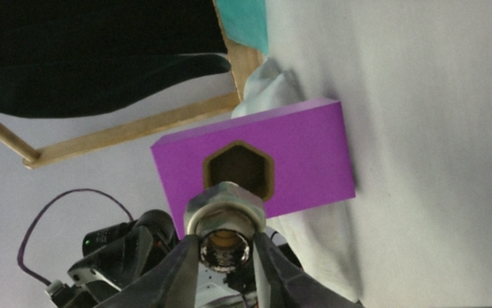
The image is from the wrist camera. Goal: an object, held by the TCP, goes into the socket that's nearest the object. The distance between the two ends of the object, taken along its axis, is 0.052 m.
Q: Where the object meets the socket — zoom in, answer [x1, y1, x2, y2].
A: [140, 80, 330, 270]
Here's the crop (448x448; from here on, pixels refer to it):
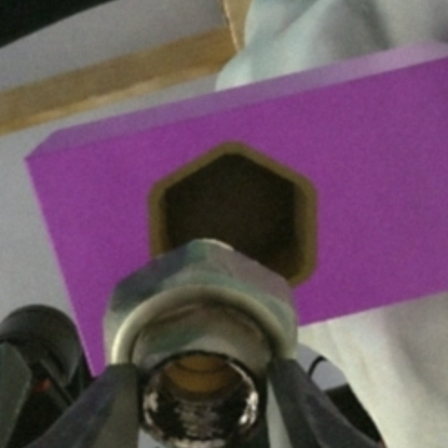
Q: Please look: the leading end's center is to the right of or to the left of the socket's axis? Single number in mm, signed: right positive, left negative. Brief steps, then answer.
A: Leading end at (205, 271), socket at (233, 232)
Gap along the axis ≈ 27.2 mm
Pushed straight in, it lands at (205, 237)
Its miss has a component of 28.6 px left
Scale that way ≈ 3.46 px/mm
Offset = 28.6 / 3.46 = 8.3 mm
Final answer: -8.3
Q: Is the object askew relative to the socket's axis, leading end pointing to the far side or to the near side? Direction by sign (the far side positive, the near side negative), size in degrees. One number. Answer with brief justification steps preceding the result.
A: Leading end at (205, 271)
50 mm back along its center line: (200, 398)
If it were straight, that would be at (204, 368)
The difference has a component of 31.0 px to the far side
At about 4.77 px/mm, that's 31.0 / 4.77 = 6.5 mm
Its tail end leans asin(6.5 / 50) = 7° that way, so its leading end points to the near side
Final answer: -7
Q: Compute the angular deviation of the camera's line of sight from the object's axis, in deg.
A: 29 degrees
